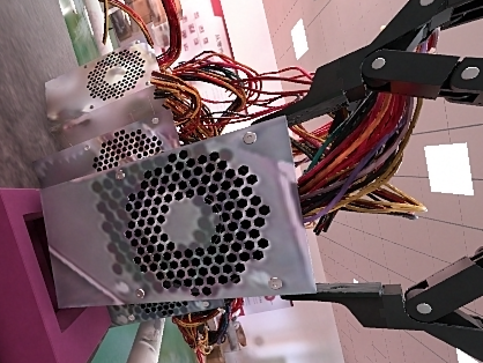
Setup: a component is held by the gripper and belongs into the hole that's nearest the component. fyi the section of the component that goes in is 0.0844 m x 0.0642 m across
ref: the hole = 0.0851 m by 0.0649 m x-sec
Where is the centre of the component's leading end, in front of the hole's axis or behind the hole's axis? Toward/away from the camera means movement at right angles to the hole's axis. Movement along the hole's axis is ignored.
behind
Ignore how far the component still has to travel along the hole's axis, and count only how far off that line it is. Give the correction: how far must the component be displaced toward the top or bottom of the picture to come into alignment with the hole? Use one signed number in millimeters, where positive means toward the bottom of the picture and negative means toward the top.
+11.3 mm
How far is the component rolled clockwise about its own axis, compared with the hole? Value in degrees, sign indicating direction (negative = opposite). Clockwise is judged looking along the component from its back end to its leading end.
7
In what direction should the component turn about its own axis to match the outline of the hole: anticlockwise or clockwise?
anticlockwise
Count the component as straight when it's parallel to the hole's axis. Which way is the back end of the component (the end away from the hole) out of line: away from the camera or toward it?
Toward it
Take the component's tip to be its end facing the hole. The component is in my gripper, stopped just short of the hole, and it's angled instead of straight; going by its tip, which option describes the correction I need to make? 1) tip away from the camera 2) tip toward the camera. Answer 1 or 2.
2
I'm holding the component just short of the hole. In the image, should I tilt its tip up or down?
Down
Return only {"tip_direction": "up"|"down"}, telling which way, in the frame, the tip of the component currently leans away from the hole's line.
{"tip_direction": "up"}
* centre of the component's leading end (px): (75, 245)
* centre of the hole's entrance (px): (62, 264)
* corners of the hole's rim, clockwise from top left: (22, 213), (63, 209), (92, 301), (61, 334)
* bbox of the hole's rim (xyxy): [22, 209, 92, 334]
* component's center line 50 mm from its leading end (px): (132, 235)
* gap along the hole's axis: 10.8 mm
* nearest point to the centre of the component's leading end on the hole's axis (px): (74, 260)
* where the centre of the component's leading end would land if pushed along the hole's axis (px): (63, 248)
